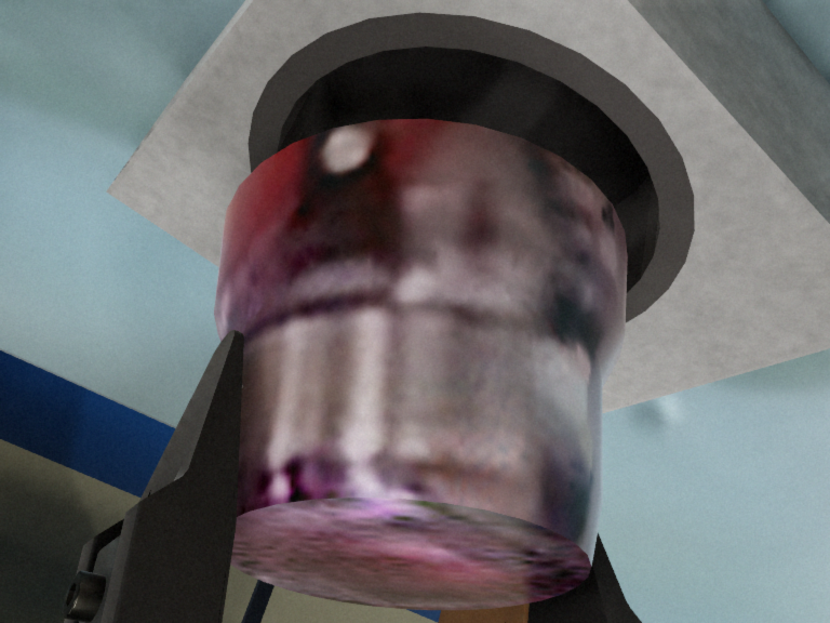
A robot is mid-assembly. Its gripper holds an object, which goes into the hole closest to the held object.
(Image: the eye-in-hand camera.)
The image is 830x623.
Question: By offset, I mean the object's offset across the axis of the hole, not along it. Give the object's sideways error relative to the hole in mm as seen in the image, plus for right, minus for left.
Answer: -3.8 mm
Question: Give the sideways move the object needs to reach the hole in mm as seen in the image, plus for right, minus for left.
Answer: +3.8 mm
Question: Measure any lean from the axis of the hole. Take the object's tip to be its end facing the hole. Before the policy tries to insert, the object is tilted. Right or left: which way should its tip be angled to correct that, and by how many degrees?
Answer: Right, 12 degrees
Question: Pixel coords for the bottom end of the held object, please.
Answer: (422, 270)
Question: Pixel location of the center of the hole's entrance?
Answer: (459, 216)
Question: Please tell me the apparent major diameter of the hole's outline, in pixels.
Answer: 391 px
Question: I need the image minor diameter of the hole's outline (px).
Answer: 271 px
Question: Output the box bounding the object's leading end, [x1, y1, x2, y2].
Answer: [222, 119, 625, 368]
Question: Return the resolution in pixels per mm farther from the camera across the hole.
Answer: 3.1
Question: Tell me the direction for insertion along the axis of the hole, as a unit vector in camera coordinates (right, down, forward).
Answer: [0.26, -0.78, 0.57]
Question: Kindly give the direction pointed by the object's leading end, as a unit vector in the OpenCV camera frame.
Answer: [0.06, -0.83, 0.56]
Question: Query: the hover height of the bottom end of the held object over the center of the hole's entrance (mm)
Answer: 17.1 mm
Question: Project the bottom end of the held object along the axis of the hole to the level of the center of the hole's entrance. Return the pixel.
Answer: (442, 212)
